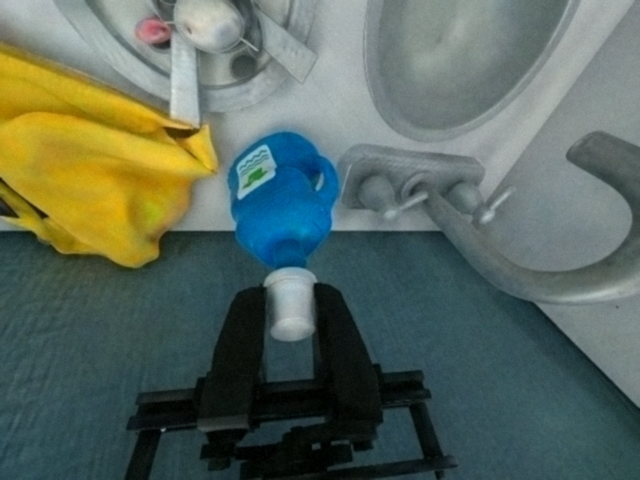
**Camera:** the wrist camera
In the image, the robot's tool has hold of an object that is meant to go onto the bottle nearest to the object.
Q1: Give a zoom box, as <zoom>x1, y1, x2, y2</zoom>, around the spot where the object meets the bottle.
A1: <zoom>230, 220, 360, 350</zoom>
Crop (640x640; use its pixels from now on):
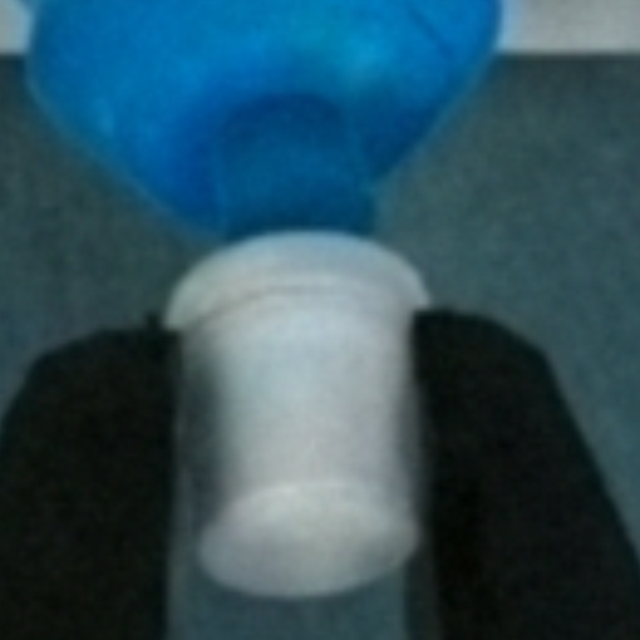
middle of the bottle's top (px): (302, 230)
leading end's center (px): (299, 312)
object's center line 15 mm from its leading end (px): (305, 450)
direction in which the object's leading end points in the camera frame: [-0.12, -0.68, 0.72]
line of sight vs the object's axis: 53°
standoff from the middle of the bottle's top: 8.1 mm
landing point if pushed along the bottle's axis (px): (287, 248)
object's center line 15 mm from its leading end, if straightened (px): (323, 447)
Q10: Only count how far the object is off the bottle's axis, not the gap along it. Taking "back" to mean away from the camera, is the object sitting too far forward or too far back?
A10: too far back
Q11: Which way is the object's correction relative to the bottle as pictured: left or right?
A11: Right
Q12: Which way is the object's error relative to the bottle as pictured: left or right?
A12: Left
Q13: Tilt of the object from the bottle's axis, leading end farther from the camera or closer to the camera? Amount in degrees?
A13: 0°
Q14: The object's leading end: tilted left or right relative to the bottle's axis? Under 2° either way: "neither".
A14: right
